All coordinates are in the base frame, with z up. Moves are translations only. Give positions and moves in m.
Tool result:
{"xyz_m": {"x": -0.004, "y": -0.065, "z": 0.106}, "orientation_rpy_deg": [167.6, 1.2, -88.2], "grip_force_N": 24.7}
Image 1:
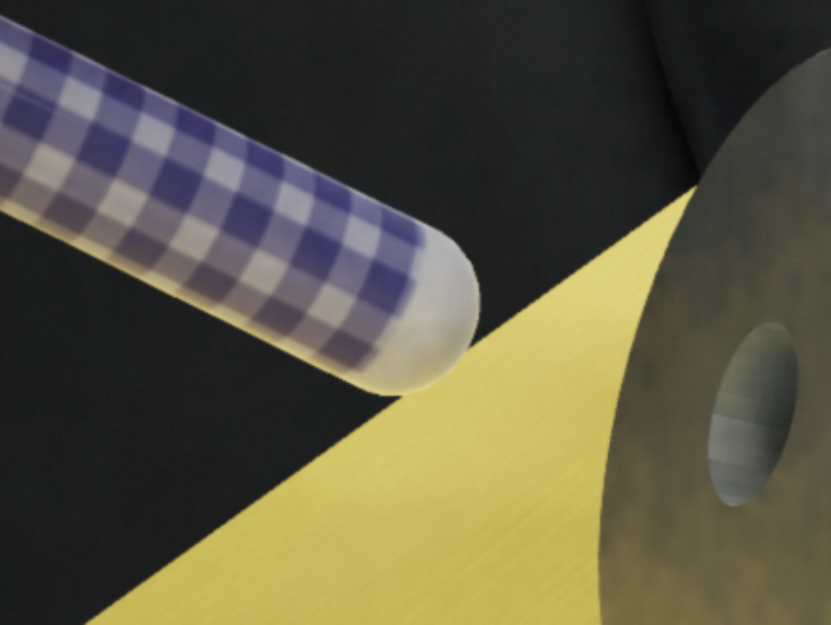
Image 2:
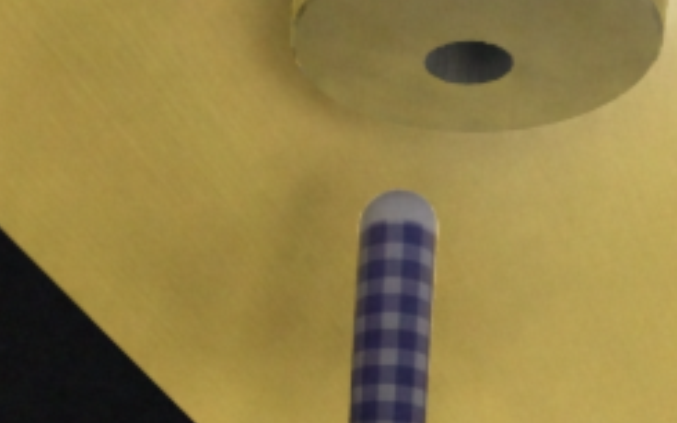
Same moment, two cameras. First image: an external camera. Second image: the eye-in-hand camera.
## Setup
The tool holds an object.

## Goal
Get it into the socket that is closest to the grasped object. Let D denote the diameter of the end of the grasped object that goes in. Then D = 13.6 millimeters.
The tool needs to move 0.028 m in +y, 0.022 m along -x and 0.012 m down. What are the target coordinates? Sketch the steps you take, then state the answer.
Now at {"x": -0.004, "y": -0.065, "z": 0.106}
Move by {"x": -0.022, "y": 0.028, "z": -0.012}
x: -0.004 - 0.022 = -0.026
y: -0.065 + 0.028 = -0.037
z: 0.106 - 0.012 = 0.094
Answer: {"x": -0.026, "y": -0.037, "z": 0.094}
